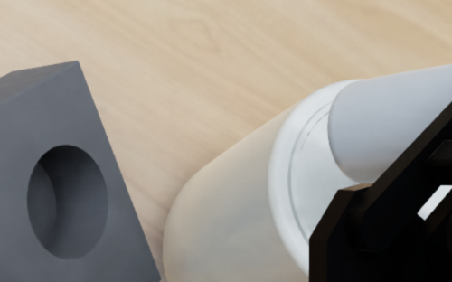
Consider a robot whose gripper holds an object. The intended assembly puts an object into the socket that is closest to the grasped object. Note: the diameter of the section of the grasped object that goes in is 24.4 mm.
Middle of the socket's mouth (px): (70, 201)
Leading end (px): (359, 133)
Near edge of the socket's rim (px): (27, 207)
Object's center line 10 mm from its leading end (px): (393, 129)
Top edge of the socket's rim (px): (64, 144)
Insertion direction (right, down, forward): [-0.94, 0.11, 0.33]
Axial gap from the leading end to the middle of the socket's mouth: 83.7 mm
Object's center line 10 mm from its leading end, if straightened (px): (400, 129)
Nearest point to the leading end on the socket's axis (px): (363, 171)
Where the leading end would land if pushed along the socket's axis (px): (67, 168)
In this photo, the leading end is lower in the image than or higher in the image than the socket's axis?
Higher
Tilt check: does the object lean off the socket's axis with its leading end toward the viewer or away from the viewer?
Away
